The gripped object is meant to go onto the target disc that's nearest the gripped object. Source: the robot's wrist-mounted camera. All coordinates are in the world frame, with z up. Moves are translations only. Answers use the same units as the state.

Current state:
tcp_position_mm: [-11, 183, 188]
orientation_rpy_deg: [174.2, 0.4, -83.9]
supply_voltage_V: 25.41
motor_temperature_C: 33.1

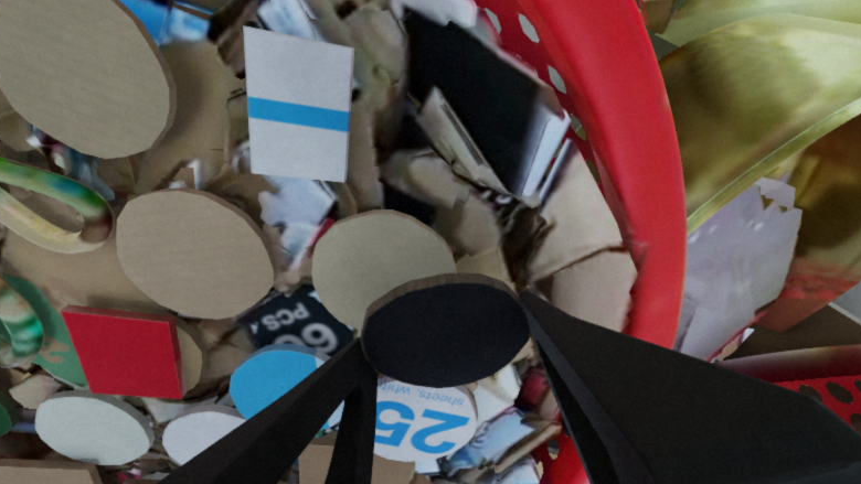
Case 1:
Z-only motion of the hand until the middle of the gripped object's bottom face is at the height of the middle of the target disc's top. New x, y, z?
[-11, 183, 158]
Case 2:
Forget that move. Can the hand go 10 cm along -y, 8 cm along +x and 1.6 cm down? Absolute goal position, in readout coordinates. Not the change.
[69, 83, 172]
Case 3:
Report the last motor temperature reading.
33.1 C
